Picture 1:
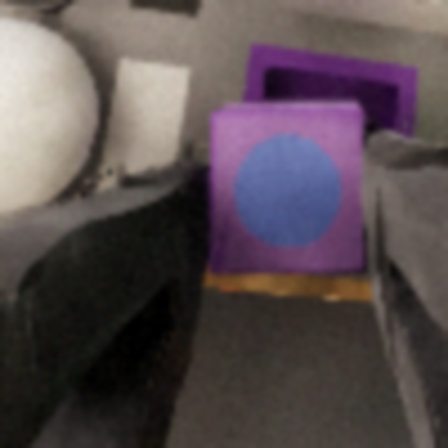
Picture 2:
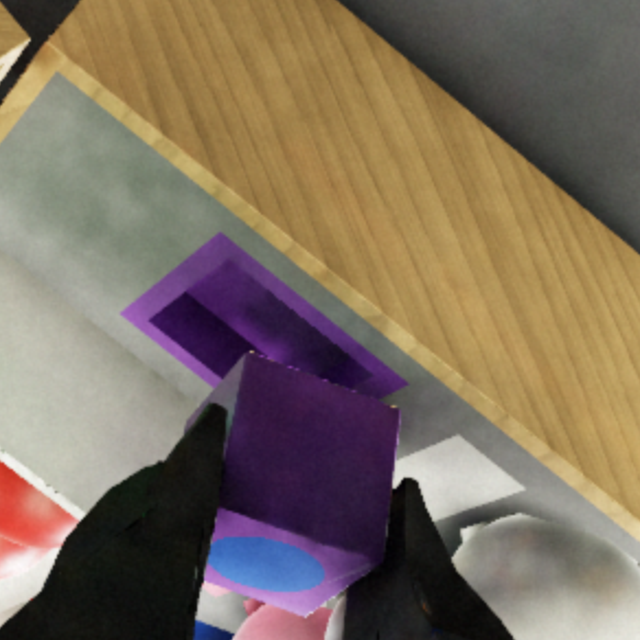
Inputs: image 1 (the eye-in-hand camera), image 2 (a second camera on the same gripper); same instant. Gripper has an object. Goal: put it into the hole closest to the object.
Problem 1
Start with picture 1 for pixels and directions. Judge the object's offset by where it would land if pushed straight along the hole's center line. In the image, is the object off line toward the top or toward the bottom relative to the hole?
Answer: Toward the bottom
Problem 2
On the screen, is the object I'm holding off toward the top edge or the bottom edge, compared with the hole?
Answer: bottom
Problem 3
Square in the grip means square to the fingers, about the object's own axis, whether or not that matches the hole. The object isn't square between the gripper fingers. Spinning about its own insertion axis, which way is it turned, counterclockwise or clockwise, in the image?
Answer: clockwise
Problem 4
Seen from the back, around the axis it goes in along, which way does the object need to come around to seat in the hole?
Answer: Clockwise
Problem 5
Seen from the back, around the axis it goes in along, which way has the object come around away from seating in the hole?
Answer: Counterclockwise
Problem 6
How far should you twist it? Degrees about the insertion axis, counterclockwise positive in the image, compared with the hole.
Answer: -9
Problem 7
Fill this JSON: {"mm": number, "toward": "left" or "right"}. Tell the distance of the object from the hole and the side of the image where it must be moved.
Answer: {"mm": 7.9, "toward": "right"}
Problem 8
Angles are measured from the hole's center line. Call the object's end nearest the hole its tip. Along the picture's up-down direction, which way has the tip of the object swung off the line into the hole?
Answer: Upward
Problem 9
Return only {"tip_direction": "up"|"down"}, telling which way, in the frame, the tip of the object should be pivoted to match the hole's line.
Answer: {"tip_direction": "down"}
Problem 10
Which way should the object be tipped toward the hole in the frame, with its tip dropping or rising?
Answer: dropping
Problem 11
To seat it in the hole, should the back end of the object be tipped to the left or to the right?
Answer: right
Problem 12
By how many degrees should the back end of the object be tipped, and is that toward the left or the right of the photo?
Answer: 15°, toward the right.
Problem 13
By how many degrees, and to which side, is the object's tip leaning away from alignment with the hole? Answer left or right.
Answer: 15 degrees, right
